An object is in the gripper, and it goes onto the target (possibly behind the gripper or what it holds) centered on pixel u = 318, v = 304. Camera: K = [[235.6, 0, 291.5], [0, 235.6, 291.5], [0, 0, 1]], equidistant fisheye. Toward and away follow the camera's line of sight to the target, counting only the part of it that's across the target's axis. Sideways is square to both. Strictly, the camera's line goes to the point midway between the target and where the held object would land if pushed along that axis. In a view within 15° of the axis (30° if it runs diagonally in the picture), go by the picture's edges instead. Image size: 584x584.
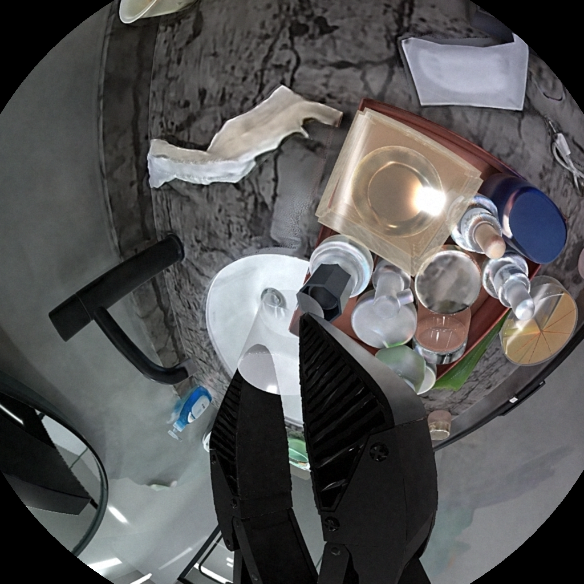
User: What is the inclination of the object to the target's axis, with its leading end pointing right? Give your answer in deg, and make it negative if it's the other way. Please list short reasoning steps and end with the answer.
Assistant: Leading end at [291, 315]
30 mm back along its center line: [278, 368]
If it were straight, that would be at [257, 360]
The difference has a component of 21.1 px right
At about 2.55 px/mm, that's 21.1 / 2.55 = 8.3 mm
Its tail end leans asin(8.3 / 30) = 16° that way, so its leading end points left
=> -16
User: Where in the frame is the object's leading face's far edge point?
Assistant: [279, 334]
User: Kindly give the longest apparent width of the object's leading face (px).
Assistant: 66
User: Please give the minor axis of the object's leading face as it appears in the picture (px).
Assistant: 47
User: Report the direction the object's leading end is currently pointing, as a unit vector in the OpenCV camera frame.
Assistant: [0.16, -0.61, 0.78]
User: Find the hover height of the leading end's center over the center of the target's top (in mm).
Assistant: 15.9
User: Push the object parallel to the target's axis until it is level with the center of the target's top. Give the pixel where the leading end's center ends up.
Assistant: [304, 297]
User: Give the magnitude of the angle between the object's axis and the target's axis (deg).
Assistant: 17
